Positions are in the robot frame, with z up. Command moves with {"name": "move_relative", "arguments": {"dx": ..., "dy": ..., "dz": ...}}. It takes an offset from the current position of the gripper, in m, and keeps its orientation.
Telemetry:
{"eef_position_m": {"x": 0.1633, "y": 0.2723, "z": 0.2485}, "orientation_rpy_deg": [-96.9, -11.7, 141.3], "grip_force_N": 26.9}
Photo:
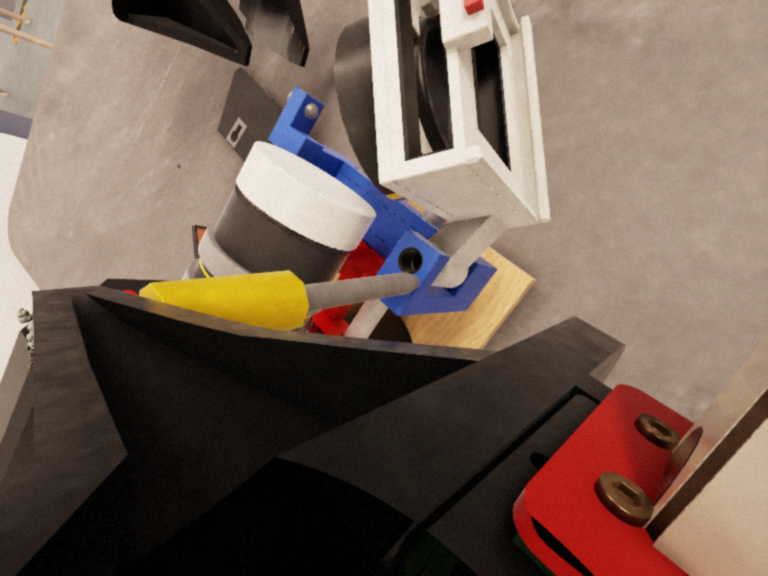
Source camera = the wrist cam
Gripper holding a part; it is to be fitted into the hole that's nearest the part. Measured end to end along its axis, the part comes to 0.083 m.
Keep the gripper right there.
{"name": "move_relative", "arguments": {"dx": 0.0000, "dy": 0.0000, "dz": 0.0000}}
